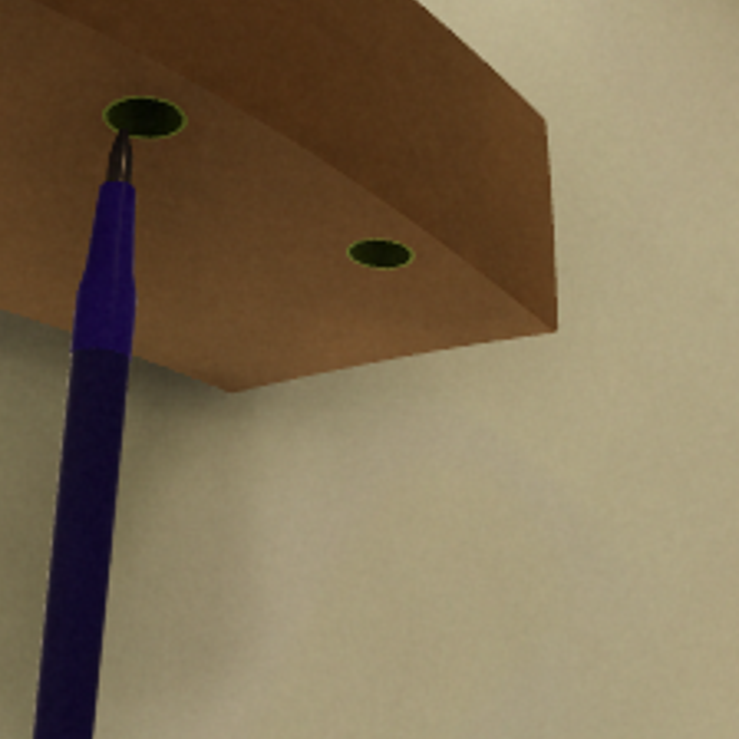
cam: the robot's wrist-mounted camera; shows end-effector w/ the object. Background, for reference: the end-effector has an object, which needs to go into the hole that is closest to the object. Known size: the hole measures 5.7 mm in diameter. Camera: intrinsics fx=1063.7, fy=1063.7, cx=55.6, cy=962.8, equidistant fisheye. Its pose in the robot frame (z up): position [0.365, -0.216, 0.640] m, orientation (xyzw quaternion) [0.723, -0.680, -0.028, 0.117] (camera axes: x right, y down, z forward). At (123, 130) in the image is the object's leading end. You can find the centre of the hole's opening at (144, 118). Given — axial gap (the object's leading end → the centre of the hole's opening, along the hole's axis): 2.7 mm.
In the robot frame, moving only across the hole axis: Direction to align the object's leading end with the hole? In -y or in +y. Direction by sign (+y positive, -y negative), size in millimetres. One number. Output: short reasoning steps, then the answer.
Move right ≈ 1.5 mm, along [0.00, -0.99, 0.15]
Move away from the camera ≈ 2.0 mm, along [0.00, -0.15, -0.99]
y: 1.5 × -0.99 + 2.0 × -0.15 = -1.8 mm
Final answer: -1.8
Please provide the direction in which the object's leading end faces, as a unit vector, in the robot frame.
[1.00, -0.02, 0.00]
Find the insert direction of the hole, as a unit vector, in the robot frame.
[1.00, 0.00, 0.00]
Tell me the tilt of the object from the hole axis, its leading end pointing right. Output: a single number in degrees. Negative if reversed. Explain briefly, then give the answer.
Leading end at (123, 130)
30 mm back along its center line: (86, 501)
If it were straight, that would be at (96, 502)
The difference has a component of 10.2 px left
At about 15.06 px/mm, that's 10.2 / 15.06 = 0.7 mm
Its back end leans asin(0.7 / 30) = 1° that way, so its leading end points right
Final answer: 1
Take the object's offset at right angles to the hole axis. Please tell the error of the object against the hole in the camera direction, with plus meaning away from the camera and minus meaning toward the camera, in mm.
-2.0 mm
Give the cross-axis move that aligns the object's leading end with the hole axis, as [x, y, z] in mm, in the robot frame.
[0.0, -1.8, -1.8]
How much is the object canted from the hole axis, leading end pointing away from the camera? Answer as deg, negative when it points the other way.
0
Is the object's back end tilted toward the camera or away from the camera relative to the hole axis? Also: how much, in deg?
0 degrees
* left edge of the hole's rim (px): (106, 115)
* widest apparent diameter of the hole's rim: 77 px
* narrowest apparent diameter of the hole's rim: 39 px
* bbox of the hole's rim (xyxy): [106, 98, 182, 137]
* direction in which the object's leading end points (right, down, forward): [0.10, -0.97, -0.20]
